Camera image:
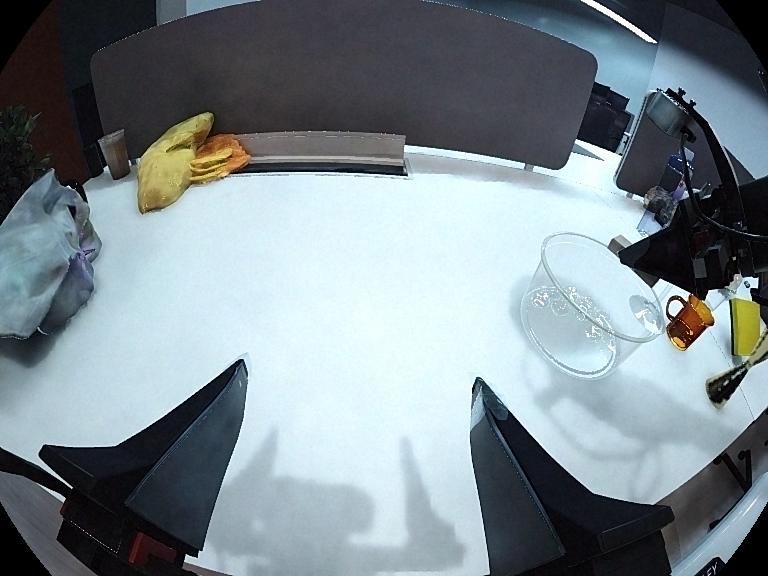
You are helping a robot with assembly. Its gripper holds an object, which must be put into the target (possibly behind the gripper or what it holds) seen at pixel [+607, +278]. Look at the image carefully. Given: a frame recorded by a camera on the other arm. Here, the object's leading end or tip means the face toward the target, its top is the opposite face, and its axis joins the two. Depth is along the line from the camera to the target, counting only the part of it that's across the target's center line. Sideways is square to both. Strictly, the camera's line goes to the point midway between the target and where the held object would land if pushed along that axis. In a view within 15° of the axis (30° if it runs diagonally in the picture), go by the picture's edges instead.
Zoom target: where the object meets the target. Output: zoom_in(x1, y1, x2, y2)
zoom_in(448, 140, 768, 460)
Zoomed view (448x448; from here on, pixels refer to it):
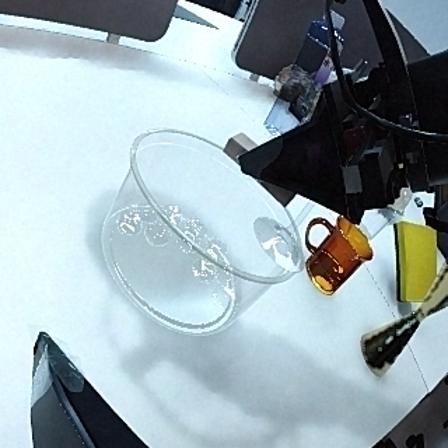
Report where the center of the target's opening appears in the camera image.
(223, 193)
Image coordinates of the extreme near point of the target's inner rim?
(190, 237)
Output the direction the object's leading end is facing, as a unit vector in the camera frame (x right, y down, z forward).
[-0.02, 0.70, 0.72]
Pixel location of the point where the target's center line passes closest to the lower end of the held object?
(252, 147)
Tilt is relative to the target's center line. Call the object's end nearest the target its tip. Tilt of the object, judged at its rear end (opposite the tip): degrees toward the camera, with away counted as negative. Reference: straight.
3.9°
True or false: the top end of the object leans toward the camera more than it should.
True
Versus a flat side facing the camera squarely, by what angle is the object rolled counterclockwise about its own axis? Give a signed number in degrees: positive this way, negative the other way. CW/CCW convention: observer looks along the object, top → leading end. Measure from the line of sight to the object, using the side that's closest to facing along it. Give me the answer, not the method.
-9.5
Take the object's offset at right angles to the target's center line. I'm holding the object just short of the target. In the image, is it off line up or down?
down
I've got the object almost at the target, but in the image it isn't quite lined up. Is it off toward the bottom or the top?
bottom
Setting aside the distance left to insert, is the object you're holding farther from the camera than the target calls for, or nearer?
Nearer
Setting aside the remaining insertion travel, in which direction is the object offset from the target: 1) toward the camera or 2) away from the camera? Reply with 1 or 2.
1
